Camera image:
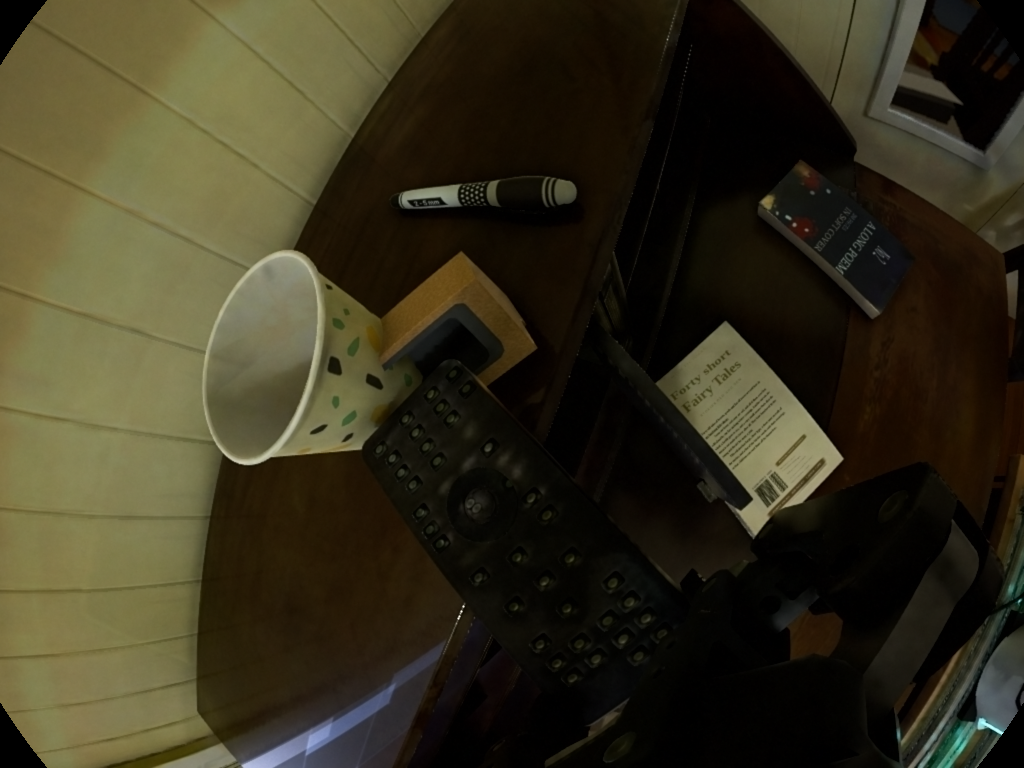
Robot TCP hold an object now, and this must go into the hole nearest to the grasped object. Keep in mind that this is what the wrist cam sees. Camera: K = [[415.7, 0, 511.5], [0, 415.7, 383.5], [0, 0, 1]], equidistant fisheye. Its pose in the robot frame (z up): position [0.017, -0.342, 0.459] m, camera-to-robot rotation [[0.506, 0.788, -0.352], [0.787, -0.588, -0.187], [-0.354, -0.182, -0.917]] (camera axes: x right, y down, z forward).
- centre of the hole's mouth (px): x=421, y=378
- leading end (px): x=415, y=409
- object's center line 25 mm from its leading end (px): x=447, y=451
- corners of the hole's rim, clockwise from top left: x=350, y=401, x=453, y=314, x=494, y=355, x=396, y=431
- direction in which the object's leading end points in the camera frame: [-0.63, -0.64, 0.44]
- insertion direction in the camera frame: [-0.29, -0.62, 0.73]
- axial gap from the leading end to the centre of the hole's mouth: 14 mm
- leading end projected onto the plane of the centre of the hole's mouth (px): x=411, y=388
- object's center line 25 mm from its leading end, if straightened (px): x=423, y=452

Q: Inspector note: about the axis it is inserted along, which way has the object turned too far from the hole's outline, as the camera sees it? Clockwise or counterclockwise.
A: clockwise

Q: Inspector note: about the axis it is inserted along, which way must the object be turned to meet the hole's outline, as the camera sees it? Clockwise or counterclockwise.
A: counterclockwise

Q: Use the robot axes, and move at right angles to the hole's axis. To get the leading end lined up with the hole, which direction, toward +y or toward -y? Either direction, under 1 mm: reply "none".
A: +y

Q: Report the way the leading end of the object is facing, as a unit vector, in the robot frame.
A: [-0.98, -0.20, -0.06]

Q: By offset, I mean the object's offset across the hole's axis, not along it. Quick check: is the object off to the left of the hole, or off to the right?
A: It's off to the left.

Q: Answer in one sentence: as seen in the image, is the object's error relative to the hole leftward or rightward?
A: Its error is leftward.

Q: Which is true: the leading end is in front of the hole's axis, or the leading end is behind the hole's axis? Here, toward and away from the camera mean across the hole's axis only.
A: behind

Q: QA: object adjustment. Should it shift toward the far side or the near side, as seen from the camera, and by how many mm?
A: Near side, 5 mm

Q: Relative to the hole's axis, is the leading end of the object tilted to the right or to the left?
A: left

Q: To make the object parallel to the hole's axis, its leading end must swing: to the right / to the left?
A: right

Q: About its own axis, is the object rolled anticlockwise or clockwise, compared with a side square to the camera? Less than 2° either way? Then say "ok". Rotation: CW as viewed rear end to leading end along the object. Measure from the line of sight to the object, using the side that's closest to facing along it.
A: anticlockwise

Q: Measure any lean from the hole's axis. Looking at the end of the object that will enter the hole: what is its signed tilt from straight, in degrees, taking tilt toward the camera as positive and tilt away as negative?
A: 13°

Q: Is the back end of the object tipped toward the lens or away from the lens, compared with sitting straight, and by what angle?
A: Away from the lens, 13°
